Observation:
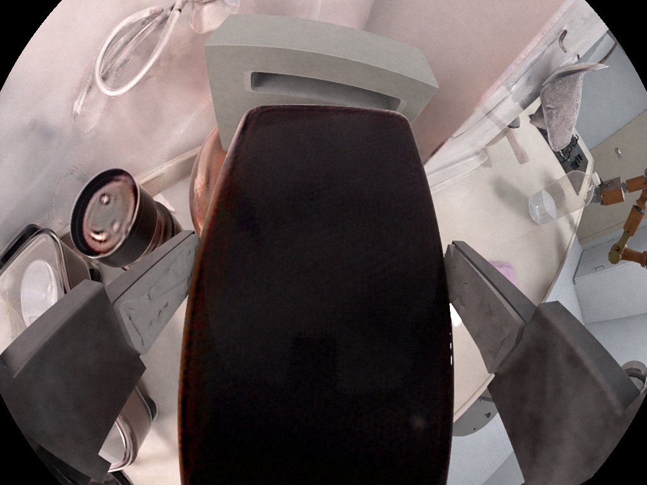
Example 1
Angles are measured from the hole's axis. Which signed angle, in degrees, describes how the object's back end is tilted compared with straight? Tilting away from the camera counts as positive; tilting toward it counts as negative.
-9°
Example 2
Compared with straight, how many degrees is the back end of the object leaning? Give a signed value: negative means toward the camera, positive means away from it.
-9°
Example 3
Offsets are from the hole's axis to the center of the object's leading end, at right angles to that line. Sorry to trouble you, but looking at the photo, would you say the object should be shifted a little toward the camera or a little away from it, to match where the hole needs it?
away
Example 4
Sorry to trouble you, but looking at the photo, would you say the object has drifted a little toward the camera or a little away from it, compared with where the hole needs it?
toward
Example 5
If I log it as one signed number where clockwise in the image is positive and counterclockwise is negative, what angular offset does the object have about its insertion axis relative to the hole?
-11°
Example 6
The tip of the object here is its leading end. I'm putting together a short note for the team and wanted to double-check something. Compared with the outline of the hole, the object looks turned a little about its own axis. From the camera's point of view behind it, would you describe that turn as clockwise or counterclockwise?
Counterclockwise
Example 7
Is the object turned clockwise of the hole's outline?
No.
